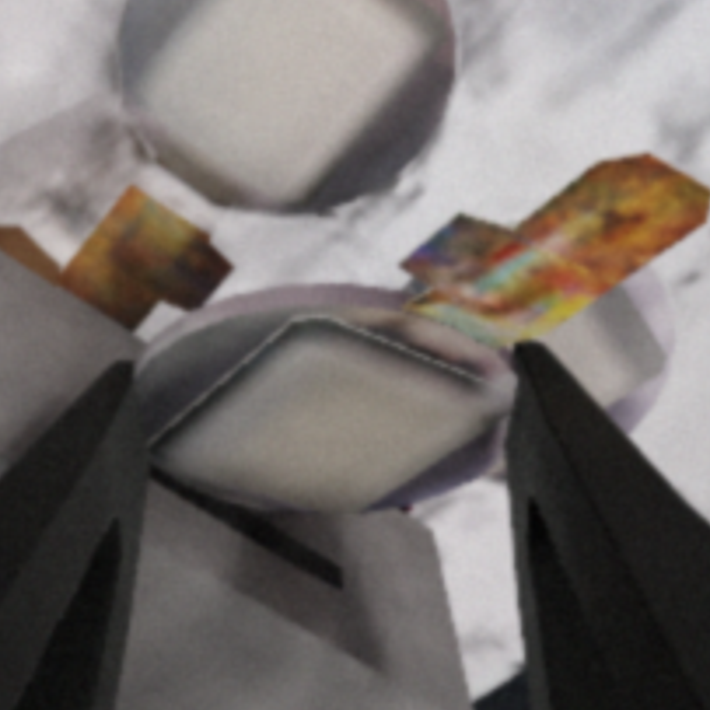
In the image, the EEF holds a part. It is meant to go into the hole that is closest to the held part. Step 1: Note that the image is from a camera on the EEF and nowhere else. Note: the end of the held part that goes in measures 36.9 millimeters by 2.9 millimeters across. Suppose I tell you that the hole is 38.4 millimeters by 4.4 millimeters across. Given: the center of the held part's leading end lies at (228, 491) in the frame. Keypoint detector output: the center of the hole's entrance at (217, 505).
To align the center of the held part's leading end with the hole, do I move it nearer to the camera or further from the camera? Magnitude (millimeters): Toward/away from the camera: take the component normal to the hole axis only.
0.0 mm
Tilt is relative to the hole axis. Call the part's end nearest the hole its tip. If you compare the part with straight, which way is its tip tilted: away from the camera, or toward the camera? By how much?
Away from the camera, 24 degrees
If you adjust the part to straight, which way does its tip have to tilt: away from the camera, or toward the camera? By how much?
Toward the camera, 24 degrees
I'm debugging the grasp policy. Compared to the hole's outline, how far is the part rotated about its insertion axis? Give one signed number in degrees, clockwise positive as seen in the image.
-11°
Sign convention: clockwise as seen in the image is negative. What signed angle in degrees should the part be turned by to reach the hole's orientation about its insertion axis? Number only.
-11
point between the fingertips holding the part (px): (327, 394)
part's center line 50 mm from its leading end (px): (505, 283)
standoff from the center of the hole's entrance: 2.2 mm
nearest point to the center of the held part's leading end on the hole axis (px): (229, 492)
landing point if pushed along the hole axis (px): (216, 504)
